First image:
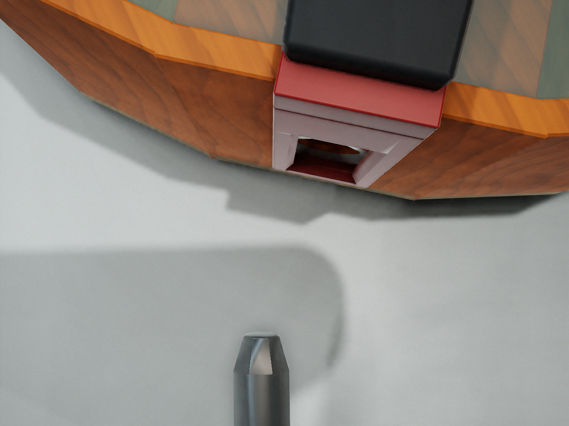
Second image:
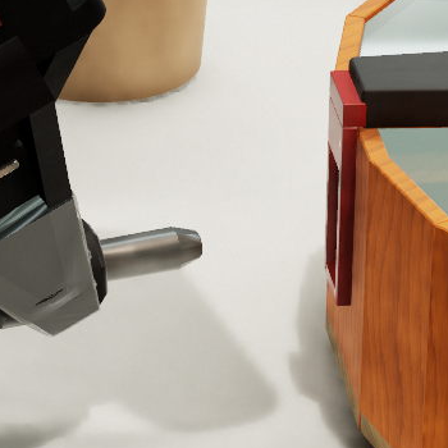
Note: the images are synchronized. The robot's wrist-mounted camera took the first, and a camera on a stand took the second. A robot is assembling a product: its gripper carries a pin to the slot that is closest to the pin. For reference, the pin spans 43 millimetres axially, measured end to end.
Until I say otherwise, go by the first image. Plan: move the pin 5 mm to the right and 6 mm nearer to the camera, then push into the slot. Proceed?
No. Swing the pin's rear end 12° to the left and 2° nearer to the camera, pivoting on its leading end. Then make that move, and guide it straight in.
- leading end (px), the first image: (261, 334)
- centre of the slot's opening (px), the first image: (328, 161)
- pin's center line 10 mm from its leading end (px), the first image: (262, 403)
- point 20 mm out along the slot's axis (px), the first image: (300, 304)
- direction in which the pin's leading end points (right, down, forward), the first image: [-0.02, -1.00, 0.06]
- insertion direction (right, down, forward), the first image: [0.20, -0.98, 0.09]
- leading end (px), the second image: (198, 243)
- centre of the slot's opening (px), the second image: (332, 216)
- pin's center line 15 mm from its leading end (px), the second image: (125, 257)
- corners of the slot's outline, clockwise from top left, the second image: (329, 148), (338, 171), (335, 284), (327, 260)
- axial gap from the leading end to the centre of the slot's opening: 26 mm
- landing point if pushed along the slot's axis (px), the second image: (328, 236)
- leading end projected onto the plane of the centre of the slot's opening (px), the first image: (295, 163)
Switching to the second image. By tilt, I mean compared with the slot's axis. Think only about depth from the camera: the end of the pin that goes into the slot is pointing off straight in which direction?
Away from the camera
